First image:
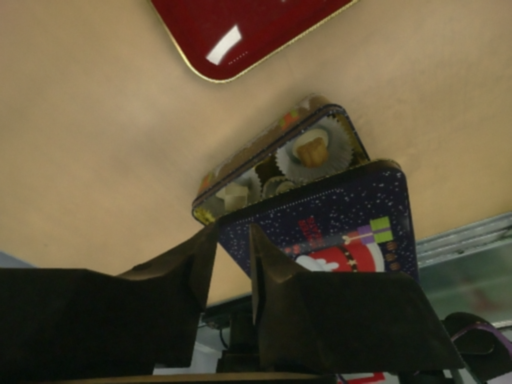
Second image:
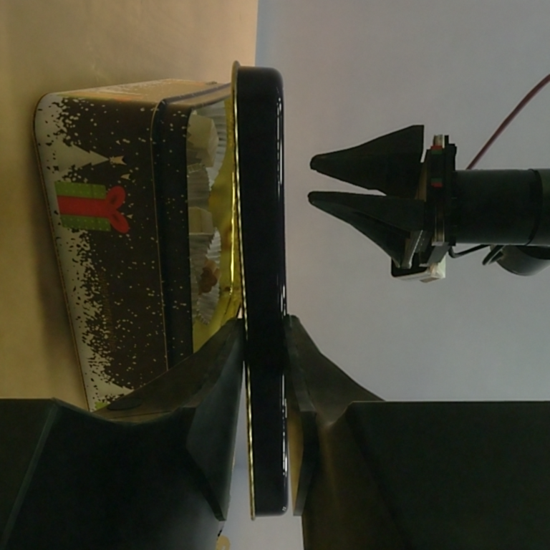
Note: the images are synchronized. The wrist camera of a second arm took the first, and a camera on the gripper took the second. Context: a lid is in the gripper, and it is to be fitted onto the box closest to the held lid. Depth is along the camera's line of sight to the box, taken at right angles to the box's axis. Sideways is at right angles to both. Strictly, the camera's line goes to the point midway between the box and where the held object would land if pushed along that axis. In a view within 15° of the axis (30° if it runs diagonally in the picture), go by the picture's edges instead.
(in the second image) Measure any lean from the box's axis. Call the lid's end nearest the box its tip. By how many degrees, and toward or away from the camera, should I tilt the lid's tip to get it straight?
4 degrees, away from the camera.

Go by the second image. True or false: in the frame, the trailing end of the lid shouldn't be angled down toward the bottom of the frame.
False

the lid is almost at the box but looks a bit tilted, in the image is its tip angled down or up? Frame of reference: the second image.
its tip is angled down.

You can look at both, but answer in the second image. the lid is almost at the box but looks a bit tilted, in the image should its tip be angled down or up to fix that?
its tip should be angled up.

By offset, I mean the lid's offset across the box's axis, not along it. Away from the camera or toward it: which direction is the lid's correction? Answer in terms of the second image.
Away from the camera.

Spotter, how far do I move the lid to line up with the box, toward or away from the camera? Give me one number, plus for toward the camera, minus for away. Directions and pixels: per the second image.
-32.9 mm

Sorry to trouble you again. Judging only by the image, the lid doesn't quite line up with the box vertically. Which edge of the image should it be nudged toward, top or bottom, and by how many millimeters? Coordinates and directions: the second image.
Top, 12.7 mm

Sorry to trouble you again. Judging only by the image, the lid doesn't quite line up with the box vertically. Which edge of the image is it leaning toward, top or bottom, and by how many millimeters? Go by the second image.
Bottom, 12.7 mm

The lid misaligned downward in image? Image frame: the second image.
Yes
